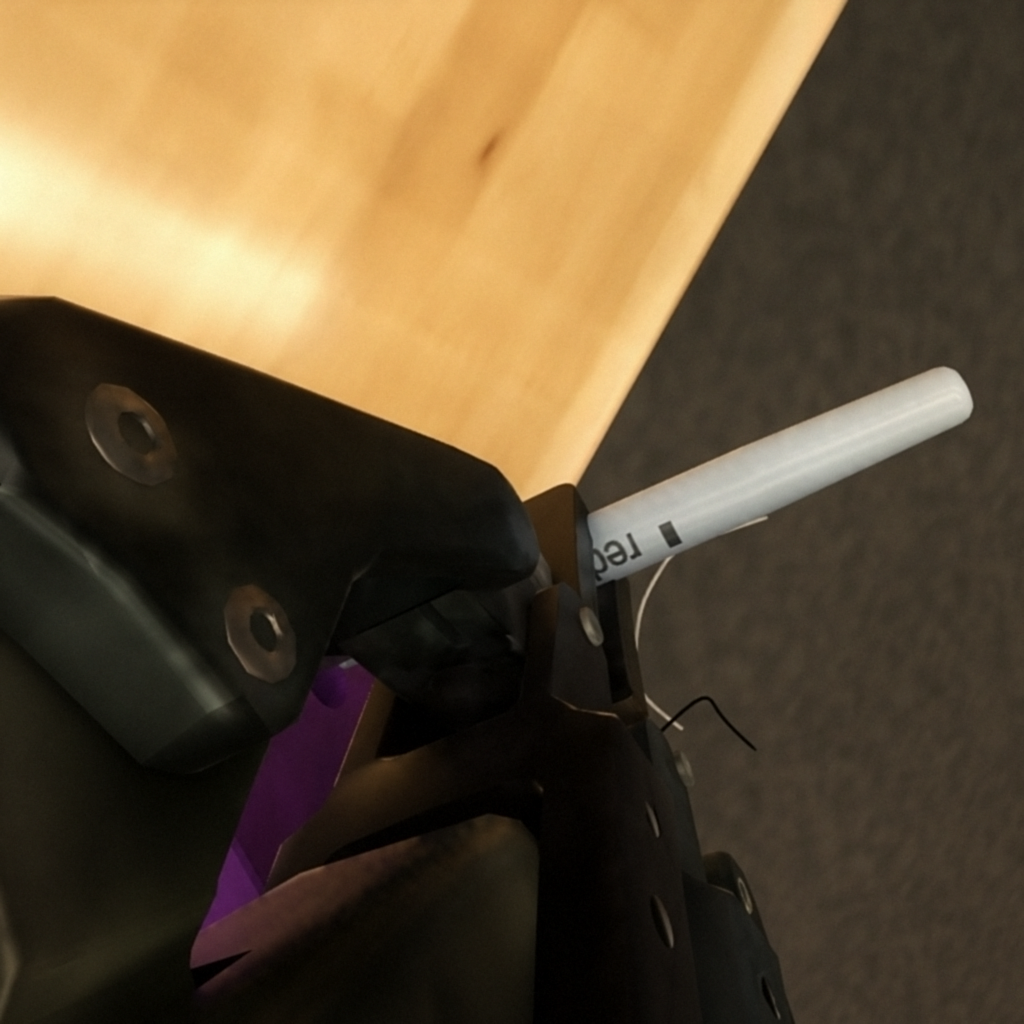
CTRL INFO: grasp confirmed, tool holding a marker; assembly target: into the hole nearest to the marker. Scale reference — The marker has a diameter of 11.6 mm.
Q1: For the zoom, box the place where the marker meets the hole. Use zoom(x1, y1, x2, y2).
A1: zoom(260, 610, 420, 770)
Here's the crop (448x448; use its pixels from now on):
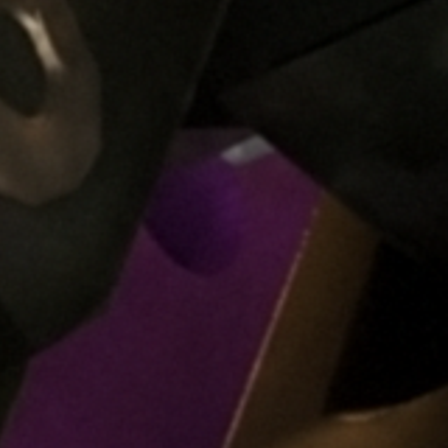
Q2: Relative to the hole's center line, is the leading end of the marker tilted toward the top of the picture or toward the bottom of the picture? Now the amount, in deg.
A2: 1° up
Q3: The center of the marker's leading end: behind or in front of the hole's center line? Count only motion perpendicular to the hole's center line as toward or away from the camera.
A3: Behind
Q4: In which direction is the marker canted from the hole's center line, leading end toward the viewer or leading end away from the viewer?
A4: Away
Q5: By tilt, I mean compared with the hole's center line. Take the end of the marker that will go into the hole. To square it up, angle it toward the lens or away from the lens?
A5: Toward the lens
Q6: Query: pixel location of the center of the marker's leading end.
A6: x=222, y=150
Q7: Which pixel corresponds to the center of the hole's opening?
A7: x=179, y=172
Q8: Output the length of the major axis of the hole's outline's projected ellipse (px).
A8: 219
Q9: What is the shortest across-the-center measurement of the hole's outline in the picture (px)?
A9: 108
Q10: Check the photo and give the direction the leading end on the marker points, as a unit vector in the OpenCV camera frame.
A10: [-0.86, 0.41, 0.31]
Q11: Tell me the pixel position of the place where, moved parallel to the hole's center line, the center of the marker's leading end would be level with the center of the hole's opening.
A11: x=198, y=161
